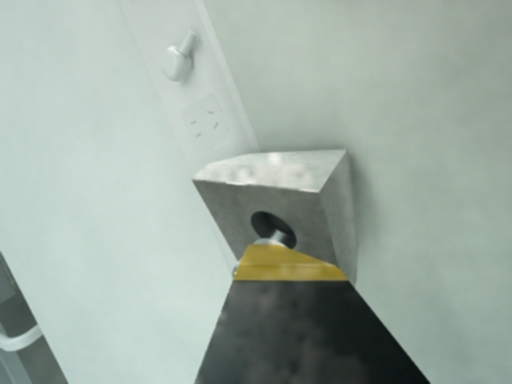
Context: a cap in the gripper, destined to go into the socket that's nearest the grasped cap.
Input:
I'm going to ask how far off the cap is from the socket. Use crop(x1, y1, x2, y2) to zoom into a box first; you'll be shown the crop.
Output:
crop(240, 200, 370, 330)
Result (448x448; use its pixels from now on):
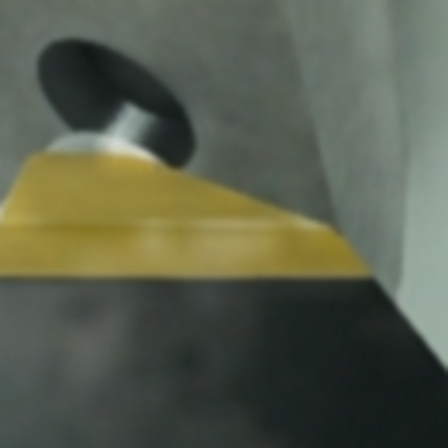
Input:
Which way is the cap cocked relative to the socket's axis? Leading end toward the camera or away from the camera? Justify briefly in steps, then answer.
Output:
If it were straight, the cap would be seen about 64° from end-on
It's seen about 55° from end-on
Its tail end leans 64 - 55 = 9° toward the camera, so its leading end points away from the camera
So: away
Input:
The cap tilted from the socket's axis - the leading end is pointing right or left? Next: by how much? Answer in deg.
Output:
0 degrees
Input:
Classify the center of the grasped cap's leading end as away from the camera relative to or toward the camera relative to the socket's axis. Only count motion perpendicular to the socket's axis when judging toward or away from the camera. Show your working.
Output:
Leading end at (124, 200), socket at (112, 108)
Gap along the axis ≈ 14.2 mm
Pushed straight in, it lands at (169, 130)
Its miss has a component of 14.5 px toward the camera
Scale that way ≈ 3.29 px/mm
Offset = 14.5 / 3.29 = 4.4 mm
So: toward
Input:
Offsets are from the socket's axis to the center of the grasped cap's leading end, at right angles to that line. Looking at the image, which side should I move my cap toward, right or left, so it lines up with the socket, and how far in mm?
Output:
Left, 9.4 mm
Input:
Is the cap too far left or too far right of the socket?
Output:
right
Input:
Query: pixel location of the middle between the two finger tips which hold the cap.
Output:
(59, 214)
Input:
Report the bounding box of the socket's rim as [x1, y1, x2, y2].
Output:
[37, 39, 195, 172]
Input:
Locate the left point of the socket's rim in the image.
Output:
(39, 55)
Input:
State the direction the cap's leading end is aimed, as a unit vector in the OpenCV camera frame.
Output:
[0.50, -0.51, 0.69]
